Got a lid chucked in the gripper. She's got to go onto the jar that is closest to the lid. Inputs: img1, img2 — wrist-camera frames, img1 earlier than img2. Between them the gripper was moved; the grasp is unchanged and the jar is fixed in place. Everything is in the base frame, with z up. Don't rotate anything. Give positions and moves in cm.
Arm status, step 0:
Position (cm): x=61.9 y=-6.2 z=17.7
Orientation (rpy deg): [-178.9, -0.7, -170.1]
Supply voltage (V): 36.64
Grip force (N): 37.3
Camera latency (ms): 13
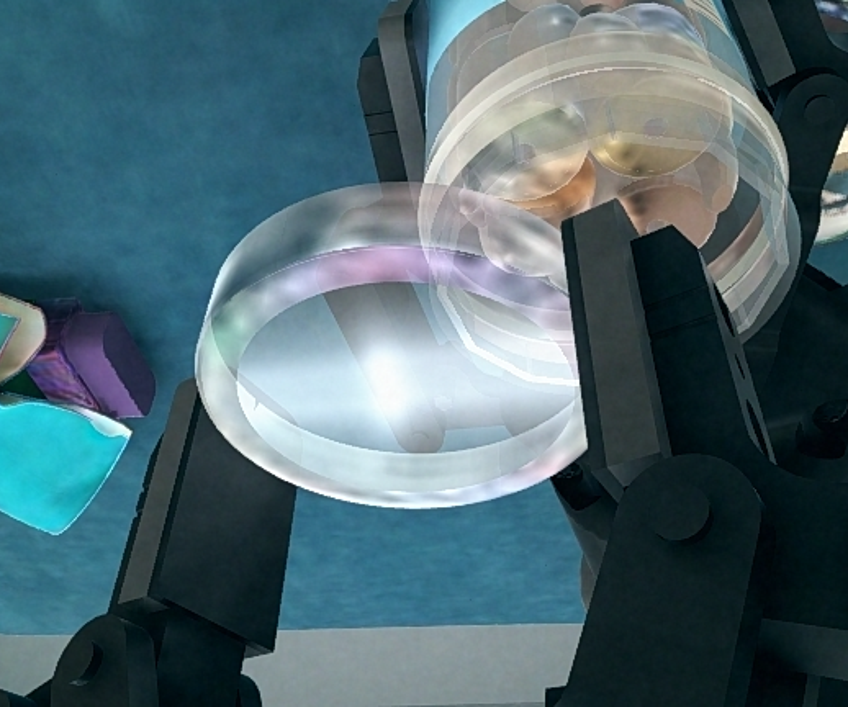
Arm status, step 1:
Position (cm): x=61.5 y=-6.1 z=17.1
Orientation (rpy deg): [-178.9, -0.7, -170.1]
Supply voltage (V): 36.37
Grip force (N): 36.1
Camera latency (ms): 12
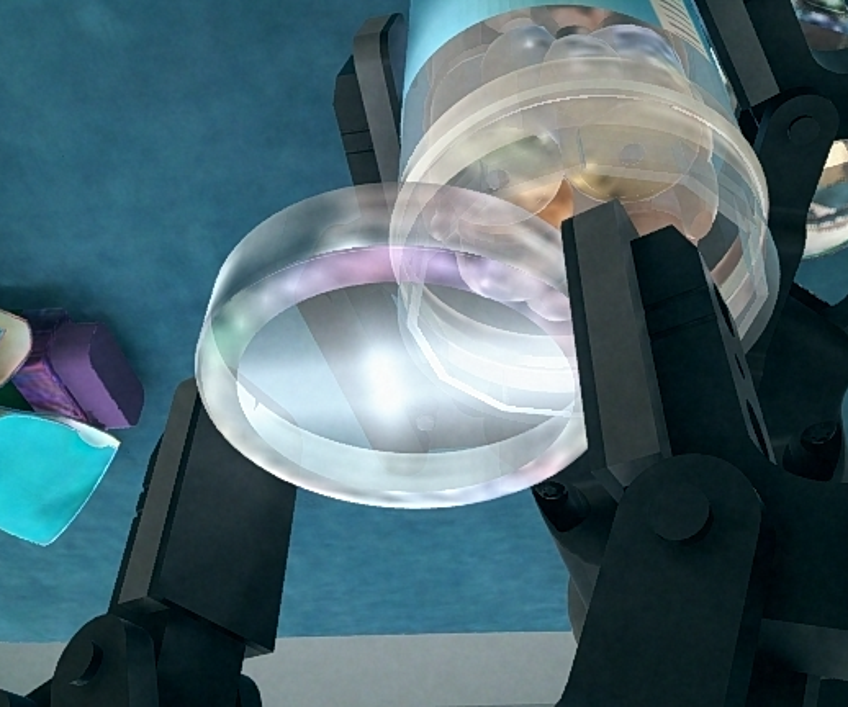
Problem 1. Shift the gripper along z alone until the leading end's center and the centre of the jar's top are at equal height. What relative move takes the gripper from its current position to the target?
x=0.0 y=0.0 z=-0.2
